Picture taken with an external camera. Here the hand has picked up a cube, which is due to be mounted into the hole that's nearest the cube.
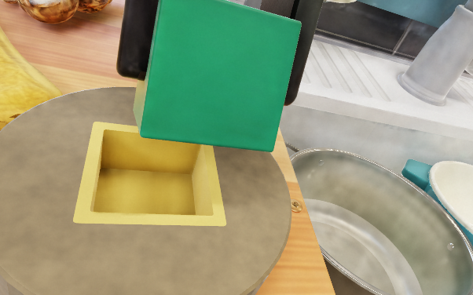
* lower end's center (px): [197, 130]
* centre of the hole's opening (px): [155, 170]
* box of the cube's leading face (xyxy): [132, 111, 274, 153]
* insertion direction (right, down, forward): [-0.31, 0.75, 0.58]
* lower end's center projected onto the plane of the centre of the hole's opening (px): [178, 192]

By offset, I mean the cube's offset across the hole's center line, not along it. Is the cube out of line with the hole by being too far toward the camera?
Yes

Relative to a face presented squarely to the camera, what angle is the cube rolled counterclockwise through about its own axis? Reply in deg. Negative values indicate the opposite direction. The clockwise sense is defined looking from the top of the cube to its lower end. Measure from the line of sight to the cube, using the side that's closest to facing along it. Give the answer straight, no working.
14

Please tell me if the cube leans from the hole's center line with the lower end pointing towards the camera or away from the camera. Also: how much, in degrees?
towards, 28°

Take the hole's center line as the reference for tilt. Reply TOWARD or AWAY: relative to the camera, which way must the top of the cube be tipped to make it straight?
TOWARD

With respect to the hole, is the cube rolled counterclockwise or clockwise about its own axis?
counterclockwise
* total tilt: 28°
